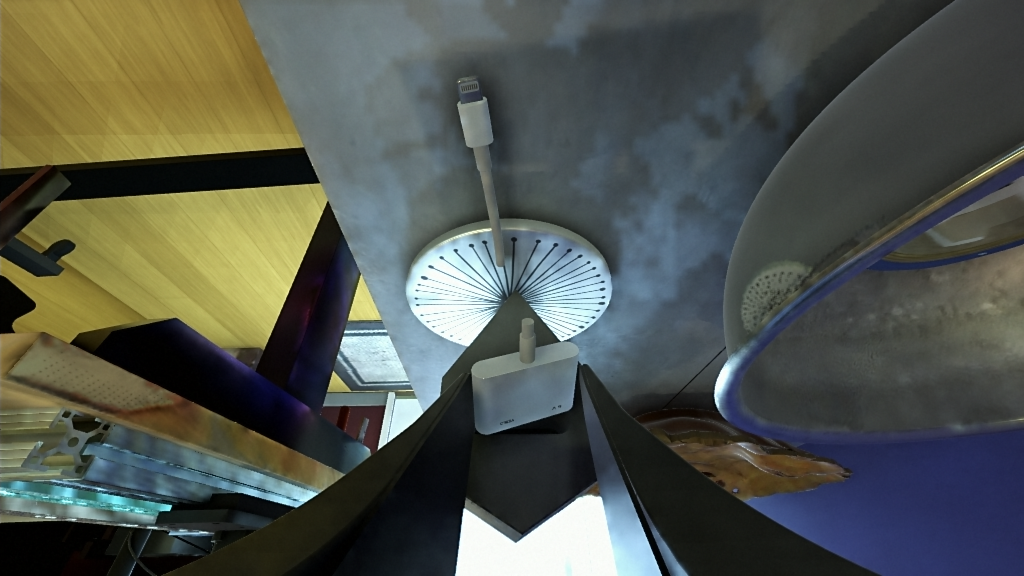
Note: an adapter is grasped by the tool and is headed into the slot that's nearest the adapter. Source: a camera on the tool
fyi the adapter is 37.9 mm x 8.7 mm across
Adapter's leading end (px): [525, 413]
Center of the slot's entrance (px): [519, 421]
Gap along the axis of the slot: 7 mm
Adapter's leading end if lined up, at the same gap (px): [520, 415]
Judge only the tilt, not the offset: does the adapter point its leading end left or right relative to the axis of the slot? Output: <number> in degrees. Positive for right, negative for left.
6
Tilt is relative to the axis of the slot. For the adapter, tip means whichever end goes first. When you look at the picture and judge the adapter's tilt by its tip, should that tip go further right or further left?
The tip should go further left.
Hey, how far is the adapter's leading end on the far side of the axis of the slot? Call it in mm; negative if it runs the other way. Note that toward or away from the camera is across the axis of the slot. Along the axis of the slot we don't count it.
1
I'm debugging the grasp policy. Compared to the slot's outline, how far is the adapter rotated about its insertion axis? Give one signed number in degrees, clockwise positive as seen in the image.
-19°
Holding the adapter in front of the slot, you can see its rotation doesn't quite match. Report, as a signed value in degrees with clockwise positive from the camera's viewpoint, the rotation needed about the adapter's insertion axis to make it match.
+19 degrees
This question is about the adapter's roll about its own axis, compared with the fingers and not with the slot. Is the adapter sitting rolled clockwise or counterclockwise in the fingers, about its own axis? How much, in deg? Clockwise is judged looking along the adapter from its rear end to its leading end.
Counterclockwise, 23°
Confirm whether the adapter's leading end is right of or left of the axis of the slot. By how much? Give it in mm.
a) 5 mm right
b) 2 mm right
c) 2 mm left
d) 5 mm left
b
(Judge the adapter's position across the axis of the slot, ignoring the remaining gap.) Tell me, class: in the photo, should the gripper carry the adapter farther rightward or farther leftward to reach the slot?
It should carry it farther leftward.
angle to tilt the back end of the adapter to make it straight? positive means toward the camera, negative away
+22°
